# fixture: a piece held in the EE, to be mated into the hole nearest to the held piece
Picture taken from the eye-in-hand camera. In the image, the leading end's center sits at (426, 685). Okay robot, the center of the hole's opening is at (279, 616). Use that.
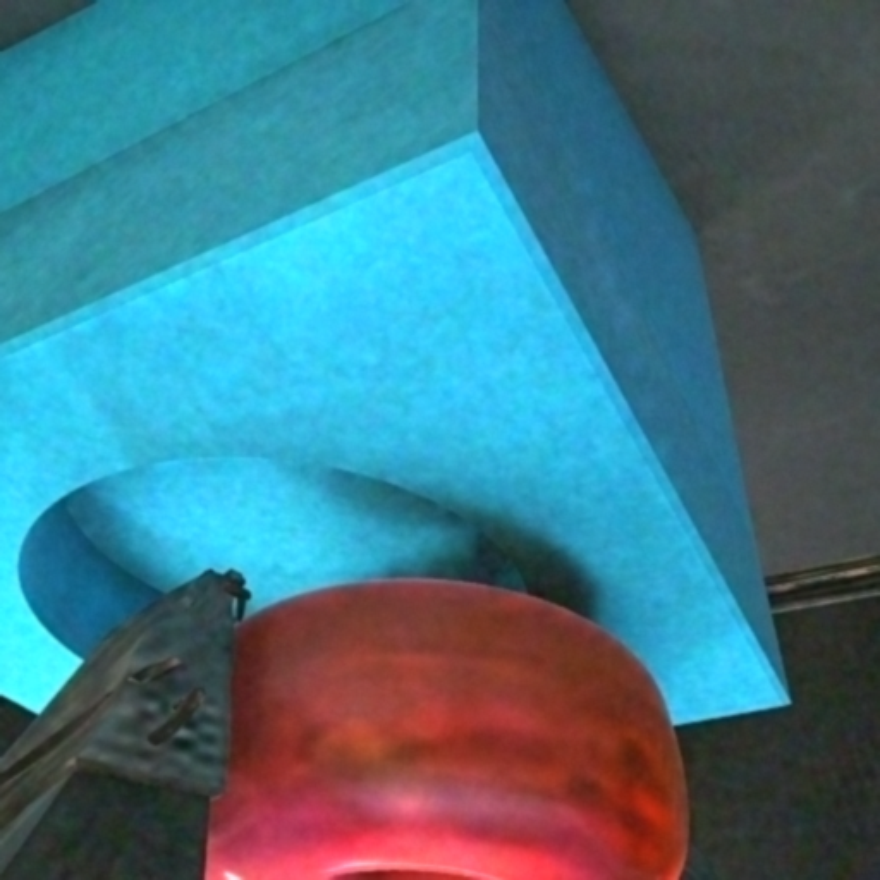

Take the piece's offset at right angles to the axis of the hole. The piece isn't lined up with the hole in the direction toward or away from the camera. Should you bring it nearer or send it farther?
Nearer
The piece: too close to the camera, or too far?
Too far
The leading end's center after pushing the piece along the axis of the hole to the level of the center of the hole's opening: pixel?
(428, 635)
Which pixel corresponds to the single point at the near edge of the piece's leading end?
(452, 568)
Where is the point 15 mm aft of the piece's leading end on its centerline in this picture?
(420, 807)
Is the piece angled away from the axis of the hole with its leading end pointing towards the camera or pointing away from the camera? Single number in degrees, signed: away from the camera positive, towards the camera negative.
+1.2
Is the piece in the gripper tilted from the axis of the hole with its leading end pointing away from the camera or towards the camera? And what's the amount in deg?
1.2° away
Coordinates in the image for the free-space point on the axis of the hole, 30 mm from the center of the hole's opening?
(240, 868)
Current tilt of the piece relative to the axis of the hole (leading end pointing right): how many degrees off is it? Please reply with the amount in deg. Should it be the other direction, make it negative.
+0.9
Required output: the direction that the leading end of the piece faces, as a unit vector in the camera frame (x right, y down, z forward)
[0.04, -0.74, 0.67]
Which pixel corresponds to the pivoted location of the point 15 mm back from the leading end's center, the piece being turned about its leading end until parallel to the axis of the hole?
(422, 808)
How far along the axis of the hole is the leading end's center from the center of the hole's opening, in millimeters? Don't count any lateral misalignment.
7 mm
